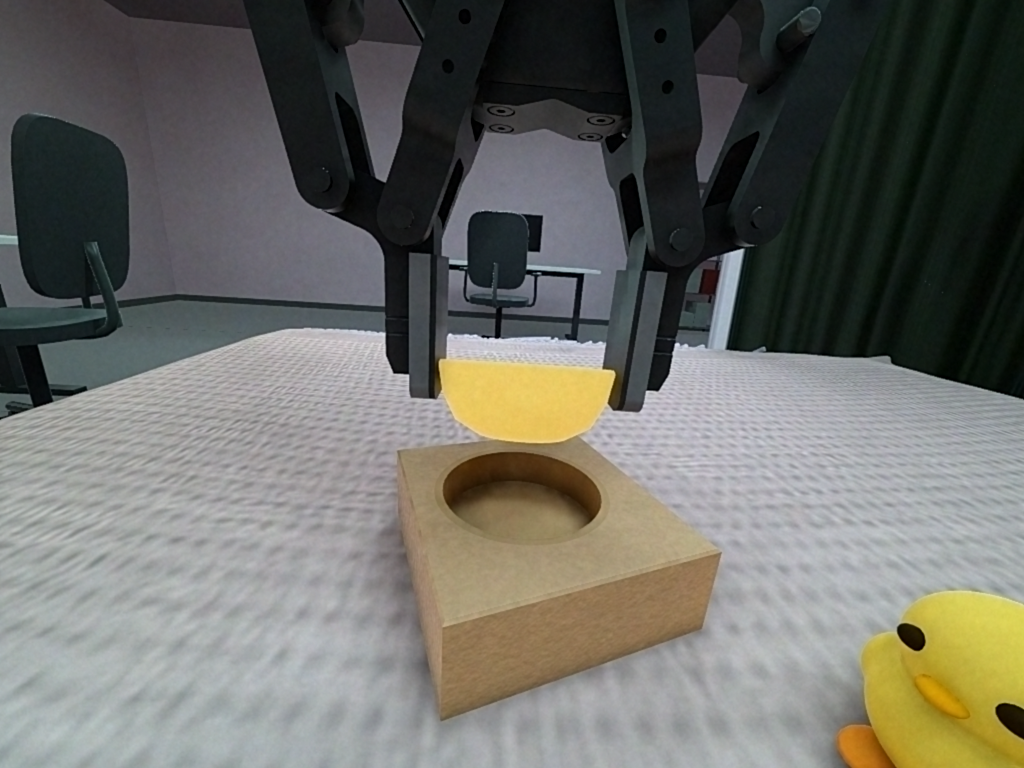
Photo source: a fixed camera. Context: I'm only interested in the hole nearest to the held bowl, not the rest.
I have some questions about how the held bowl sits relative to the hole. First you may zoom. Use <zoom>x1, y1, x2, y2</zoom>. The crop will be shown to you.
<zoom>350, 300, 660, 610</zoom>
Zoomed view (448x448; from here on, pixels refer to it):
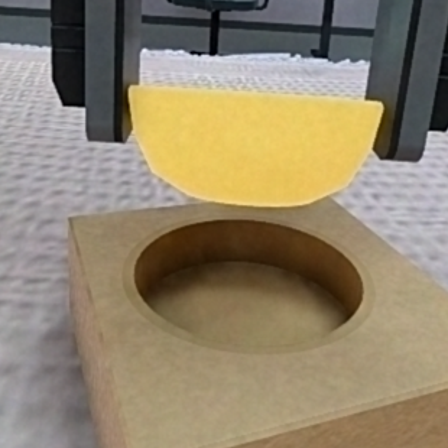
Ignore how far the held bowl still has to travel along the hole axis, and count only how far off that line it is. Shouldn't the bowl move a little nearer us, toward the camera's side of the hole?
No
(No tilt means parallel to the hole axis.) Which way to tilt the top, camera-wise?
Toward the camera.
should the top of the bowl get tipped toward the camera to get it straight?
yes
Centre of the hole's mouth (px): [248, 271]
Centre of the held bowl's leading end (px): [247, 194]
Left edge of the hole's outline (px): [136, 260]
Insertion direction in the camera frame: [-0.07, 0.95, 0.29]
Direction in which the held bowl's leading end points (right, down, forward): [-0.07, 1.00, 0.04]
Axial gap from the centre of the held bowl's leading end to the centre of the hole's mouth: 18.3 mm
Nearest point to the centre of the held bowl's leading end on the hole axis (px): [255, 191]
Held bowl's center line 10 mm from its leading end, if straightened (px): [251, 146]
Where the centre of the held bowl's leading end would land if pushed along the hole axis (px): [241, 274]
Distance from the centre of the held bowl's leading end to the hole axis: 2.3 mm
